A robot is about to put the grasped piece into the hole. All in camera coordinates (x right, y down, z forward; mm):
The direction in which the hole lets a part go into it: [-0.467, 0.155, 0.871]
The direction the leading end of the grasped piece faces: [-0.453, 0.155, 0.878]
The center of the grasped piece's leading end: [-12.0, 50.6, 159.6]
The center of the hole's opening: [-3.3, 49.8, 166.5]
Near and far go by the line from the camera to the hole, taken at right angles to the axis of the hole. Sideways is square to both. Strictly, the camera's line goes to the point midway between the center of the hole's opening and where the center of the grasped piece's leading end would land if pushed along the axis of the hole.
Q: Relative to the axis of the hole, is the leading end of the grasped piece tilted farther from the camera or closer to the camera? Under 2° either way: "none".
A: none
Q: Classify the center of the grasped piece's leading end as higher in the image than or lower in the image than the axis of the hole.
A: Lower
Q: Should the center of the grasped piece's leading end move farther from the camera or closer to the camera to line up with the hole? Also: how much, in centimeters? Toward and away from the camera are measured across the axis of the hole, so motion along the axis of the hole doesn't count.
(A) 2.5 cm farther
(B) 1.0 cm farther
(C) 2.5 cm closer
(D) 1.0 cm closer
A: B
